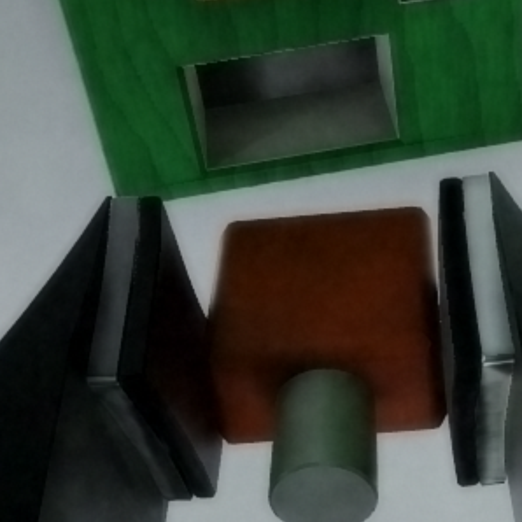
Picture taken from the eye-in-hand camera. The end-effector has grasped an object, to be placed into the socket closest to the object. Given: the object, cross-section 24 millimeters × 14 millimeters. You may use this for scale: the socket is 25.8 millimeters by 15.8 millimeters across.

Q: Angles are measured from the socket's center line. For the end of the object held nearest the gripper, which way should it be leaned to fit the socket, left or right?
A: right

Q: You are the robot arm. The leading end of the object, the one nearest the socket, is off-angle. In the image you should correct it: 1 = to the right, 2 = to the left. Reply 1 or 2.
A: 2

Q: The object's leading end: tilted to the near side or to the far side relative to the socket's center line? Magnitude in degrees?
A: far side, 1 degree

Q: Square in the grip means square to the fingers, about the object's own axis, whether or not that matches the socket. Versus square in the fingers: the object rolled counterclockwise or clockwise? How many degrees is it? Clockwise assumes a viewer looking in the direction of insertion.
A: counterclockwise, 1 degree

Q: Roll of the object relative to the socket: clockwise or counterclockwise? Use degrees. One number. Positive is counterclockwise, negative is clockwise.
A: 0

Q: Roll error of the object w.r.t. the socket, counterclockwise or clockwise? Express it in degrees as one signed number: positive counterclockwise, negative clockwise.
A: 0

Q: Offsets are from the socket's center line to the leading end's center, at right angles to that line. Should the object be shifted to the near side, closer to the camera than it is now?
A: Yes
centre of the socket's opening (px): [295, 107]
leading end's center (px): [330, 250]
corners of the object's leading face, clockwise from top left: [224, 215], [424, 198], [432, 285], [242, 300]
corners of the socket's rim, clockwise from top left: [180, 68], [391, 34], [402, 143], [205, 176]
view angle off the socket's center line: 32 degrees
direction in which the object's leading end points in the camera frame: [-0.02, -0.57, 0.82]
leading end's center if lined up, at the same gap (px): [313, 204]
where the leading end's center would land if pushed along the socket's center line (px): [311, 151]
